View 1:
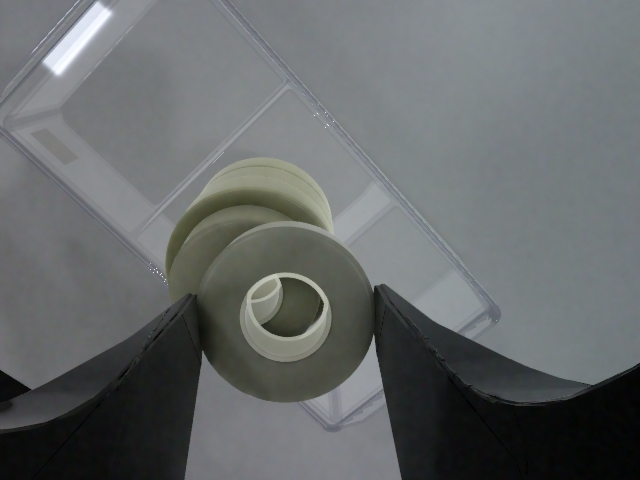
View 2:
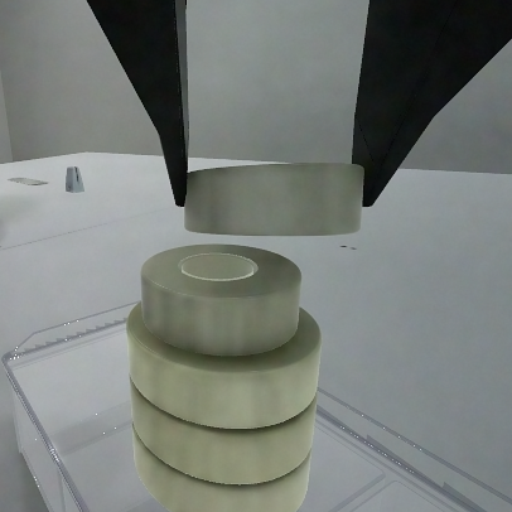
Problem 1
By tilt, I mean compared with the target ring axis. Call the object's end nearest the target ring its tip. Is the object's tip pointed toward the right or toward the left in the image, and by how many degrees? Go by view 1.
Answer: Toward the right, 2°

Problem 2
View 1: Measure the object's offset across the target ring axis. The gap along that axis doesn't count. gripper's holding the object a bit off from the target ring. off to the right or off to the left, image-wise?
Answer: to the right

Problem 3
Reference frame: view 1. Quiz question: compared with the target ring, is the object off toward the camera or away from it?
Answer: Toward it

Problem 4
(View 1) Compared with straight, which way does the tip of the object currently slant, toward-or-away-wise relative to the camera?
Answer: Away from the camera

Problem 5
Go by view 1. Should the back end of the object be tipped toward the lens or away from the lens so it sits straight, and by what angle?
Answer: Away from the lens, 12°

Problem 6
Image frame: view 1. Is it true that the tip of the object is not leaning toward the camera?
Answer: Yes
